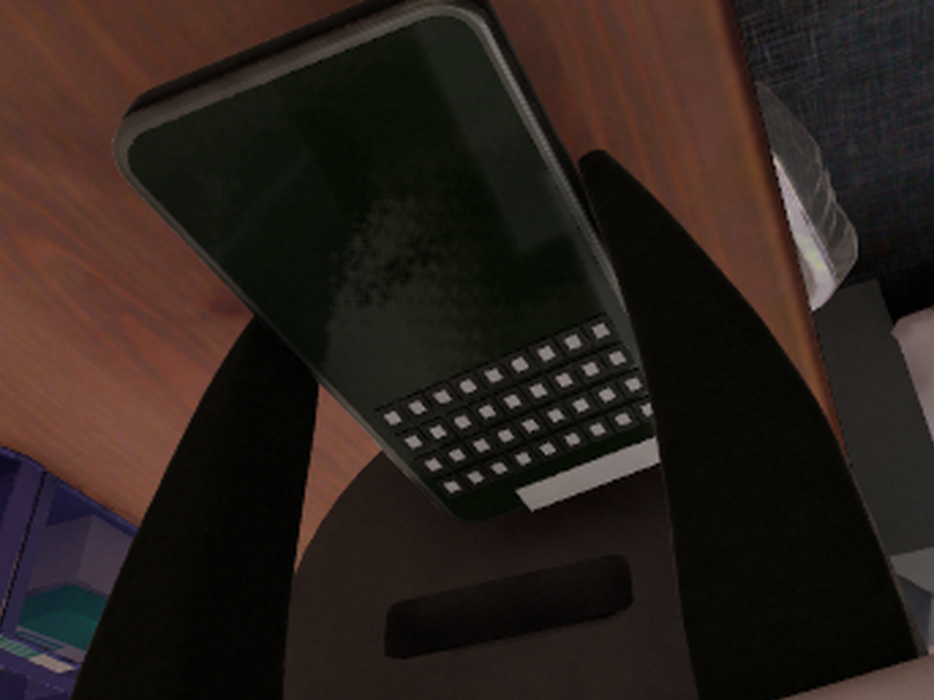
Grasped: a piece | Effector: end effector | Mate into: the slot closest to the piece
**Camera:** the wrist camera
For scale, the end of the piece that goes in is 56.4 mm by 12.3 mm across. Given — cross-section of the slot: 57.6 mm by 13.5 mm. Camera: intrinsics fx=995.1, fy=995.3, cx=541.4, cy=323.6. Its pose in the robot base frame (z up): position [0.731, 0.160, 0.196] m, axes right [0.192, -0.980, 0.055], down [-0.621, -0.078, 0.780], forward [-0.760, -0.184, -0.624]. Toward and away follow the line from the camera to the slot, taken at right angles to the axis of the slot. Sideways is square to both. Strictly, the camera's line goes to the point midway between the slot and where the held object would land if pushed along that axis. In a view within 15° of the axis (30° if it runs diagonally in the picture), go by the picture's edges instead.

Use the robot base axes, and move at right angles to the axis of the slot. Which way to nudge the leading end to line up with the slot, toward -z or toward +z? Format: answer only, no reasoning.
+z

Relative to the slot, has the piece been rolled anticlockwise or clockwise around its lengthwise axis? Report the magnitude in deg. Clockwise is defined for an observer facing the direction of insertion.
Anticlockwise, 5.6°

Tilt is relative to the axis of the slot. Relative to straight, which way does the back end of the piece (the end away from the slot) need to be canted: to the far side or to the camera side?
Camera side

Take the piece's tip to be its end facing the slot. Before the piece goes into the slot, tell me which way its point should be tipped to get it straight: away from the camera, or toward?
Away

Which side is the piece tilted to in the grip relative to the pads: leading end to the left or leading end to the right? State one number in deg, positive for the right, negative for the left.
1.1

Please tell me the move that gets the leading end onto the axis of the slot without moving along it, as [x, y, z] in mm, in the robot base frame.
[-14.6, 22.0, 16.3]

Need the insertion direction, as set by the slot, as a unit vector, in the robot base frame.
[-0.83, -0.55, 0.00]

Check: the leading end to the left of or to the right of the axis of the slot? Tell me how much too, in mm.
Right, 31.0 mm

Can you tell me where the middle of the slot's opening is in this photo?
(503, 607)

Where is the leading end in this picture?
(582, 472)

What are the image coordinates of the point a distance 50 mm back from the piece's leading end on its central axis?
(456, 306)

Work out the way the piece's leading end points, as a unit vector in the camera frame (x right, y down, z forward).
[0.46, 0.67, 0.58]

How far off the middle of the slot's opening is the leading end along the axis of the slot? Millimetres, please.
18.5 mm

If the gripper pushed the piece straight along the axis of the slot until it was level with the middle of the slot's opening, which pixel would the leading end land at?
(612, 511)

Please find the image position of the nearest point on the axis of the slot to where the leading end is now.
(466, 575)
